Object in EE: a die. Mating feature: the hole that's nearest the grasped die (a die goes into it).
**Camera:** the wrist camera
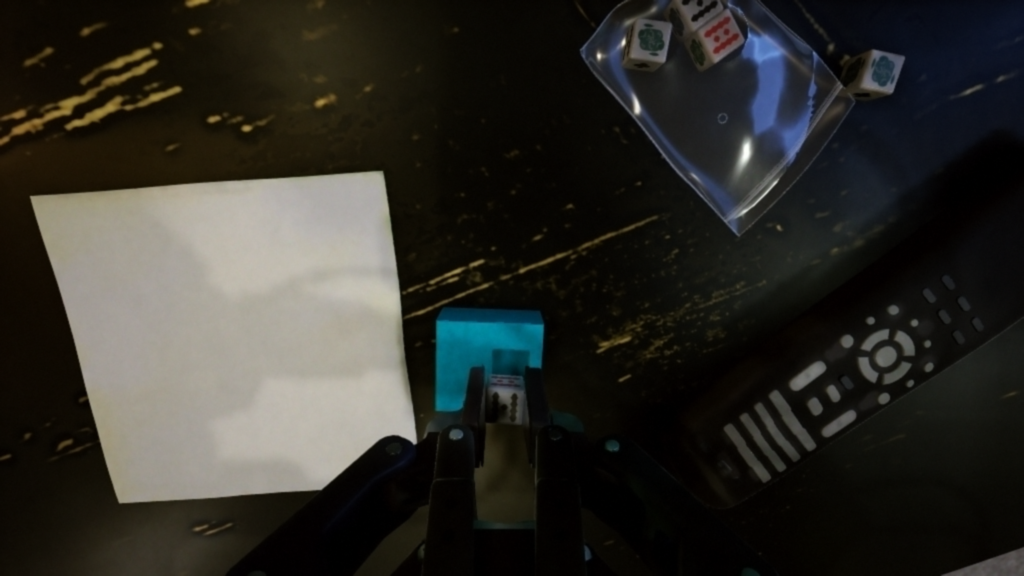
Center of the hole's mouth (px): [510, 367]
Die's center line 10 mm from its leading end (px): [504, 401]
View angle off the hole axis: 22°
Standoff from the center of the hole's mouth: 12.1 mm
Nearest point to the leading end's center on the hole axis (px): [510, 377]
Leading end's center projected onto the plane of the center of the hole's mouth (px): [504, 380]

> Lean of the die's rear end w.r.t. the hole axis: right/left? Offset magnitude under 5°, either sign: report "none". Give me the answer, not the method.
none

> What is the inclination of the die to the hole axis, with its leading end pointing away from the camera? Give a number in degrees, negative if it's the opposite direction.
0

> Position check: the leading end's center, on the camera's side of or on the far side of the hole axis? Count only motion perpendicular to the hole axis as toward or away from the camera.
Far side

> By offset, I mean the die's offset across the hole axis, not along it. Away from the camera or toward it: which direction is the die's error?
Away from the camera.

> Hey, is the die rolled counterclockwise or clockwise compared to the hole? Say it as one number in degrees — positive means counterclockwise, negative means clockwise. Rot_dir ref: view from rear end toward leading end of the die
-2

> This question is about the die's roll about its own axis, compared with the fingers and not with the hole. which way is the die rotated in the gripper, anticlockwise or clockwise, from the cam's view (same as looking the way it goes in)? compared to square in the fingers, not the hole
clockwise

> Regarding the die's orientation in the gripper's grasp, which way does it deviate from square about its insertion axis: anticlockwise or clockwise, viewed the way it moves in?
Clockwise
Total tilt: 1°
